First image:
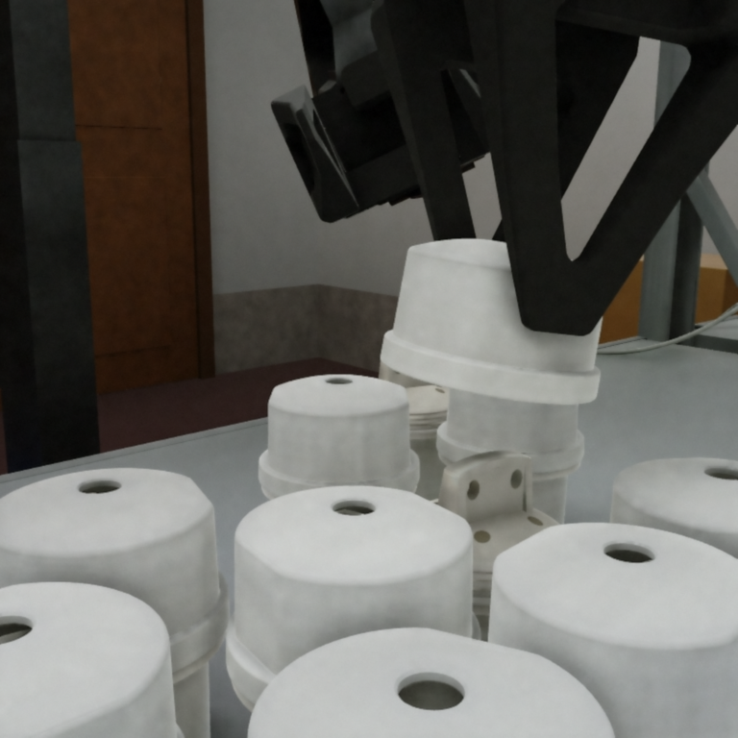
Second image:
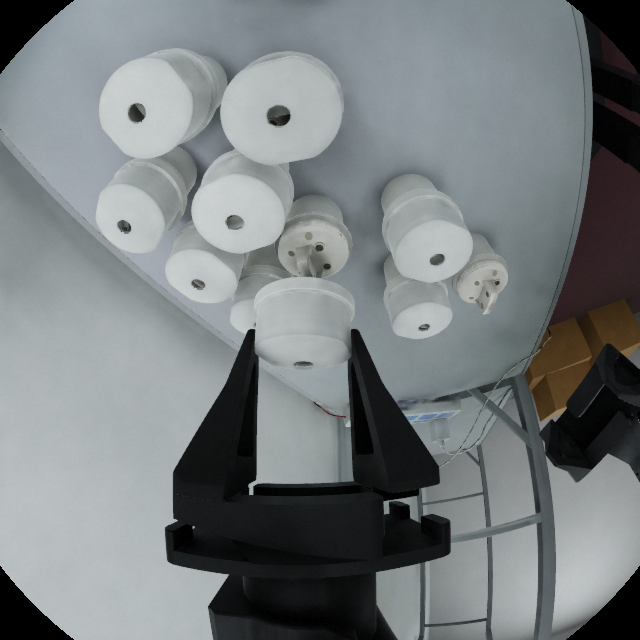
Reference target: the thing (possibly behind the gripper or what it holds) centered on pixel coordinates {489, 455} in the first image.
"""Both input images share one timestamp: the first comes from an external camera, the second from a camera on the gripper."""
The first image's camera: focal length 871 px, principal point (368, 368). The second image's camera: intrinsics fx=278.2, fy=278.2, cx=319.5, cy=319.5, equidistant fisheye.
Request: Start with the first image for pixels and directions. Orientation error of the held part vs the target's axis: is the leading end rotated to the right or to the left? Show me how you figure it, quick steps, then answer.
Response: Leading end at (486, 376)
20 mm back along its center line: (502, 292)
If it were straight, that would be at (490, 291)
The difference has a component of 12.1 px to the right
At about 4.4 px/mm, that's 12.1 / 4.4 = 2.7 mm
Its back end leans asin(2.7 / 20) = 8° that way, so its leading end points to the left
Answer: left
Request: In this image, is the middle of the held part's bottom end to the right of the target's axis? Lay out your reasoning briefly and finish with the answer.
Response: Leading end at (486, 376), target at (489, 455)
Gap along the axis ≈ 20.3 mm
Pushed straight on, it lands at (483, 458)
Its miss has a component of 5.7 px to the left
Scale that way ≈ 4.19 px/mm
Offset = 5.7 / 4.19 = 1.4 mm
Answer: no
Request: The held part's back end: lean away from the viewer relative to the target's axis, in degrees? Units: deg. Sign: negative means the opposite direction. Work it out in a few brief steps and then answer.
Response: If it were straight, the held part would be seen about 77° from end-on
It's seen about 81° from end-on
Its back end leans 81 - 77 = 4° away from the viewer, so its leading end points toward the viewer
Answer: 4
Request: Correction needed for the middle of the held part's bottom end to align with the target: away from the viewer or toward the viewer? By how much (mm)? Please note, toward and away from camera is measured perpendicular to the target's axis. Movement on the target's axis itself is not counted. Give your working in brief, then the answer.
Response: The first image: leading end at (486, 376), target at (489, 455)
The second image: leading end at (304, 305), target at (309, 279)
Let g be the gap along the axis, d the offset away from the first image's camera, and s the offset to the right in the first image
s ≈ -1.4 mm
In the first image it looks 18.4 mm out along the axis: 0.95 g + 0.31 d = 18.4
In the second image it looks -2.0 mm across the axis (right is positive): 0.93 d - 0.37 s = -2.0
Solving: g = 20.3 mm, d = -2.7 mm
Answer: away, 2.7 mm
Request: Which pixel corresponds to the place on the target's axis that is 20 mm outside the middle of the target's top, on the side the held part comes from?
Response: (492, 375)
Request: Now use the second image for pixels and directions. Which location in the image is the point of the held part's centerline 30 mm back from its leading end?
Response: (303, 362)
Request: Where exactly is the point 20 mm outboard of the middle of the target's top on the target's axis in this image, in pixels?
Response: (308, 307)
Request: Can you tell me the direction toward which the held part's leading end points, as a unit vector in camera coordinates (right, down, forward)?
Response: [-0.01, -0.89, 0.45]
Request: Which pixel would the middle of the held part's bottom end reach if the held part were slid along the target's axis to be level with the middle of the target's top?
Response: (305, 276)
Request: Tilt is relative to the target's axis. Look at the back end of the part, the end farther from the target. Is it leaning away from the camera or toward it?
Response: Away
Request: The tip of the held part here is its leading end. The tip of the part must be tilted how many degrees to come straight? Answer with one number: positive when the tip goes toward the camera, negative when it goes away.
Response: -9°
